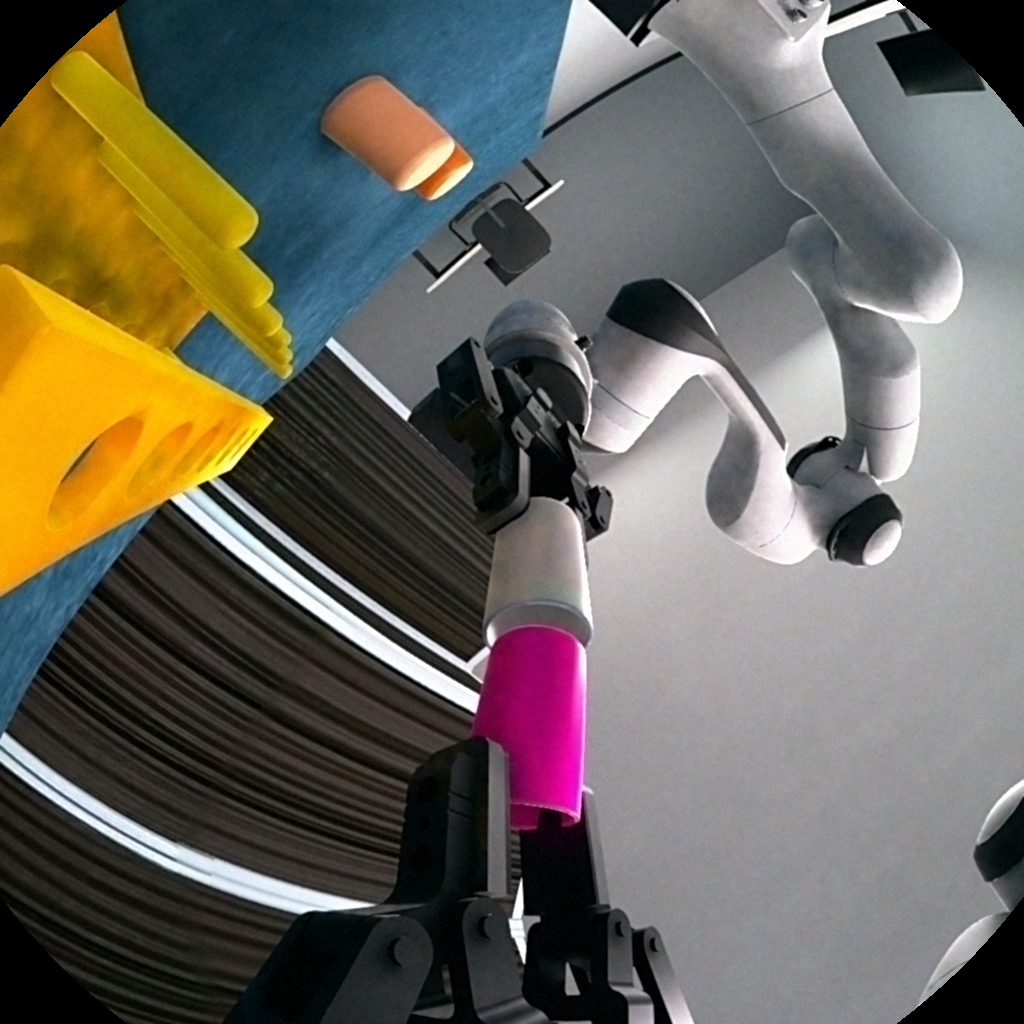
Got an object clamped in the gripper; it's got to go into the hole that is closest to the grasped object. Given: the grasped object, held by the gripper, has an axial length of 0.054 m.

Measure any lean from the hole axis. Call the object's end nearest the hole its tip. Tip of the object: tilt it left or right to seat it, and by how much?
Left by 4°

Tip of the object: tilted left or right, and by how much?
Right by 4°

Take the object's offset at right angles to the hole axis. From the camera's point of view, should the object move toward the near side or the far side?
Toward the far side.

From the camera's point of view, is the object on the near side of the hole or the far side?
The near side.
